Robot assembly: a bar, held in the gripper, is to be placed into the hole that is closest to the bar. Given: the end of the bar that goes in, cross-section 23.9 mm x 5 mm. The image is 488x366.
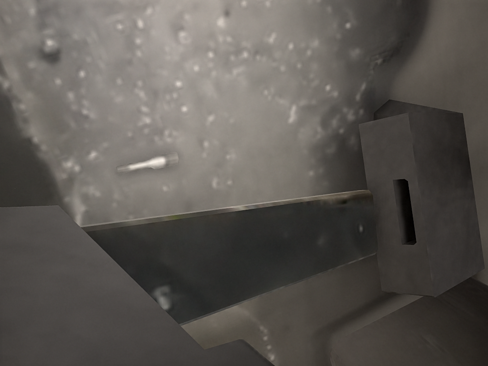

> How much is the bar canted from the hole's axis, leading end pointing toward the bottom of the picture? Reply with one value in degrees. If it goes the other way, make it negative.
1

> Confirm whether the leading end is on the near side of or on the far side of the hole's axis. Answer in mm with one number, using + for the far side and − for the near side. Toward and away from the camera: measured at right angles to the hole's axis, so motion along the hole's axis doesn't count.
4.7

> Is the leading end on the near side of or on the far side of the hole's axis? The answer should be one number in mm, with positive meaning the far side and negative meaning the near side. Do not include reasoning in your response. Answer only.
4.7
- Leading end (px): (371, 220)
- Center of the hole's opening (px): (404, 211)
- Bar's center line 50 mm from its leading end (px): (272, 246)
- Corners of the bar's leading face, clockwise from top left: (361, 190), (373, 189), (380, 251), (368, 251)
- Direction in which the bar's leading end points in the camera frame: [0.75, -0.09, 0.65]
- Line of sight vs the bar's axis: 34 degrees

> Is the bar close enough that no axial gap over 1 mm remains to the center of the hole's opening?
No
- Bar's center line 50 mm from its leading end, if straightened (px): (272, 247)
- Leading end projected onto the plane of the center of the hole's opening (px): (393, 214)
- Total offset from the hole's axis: 4.7 mm
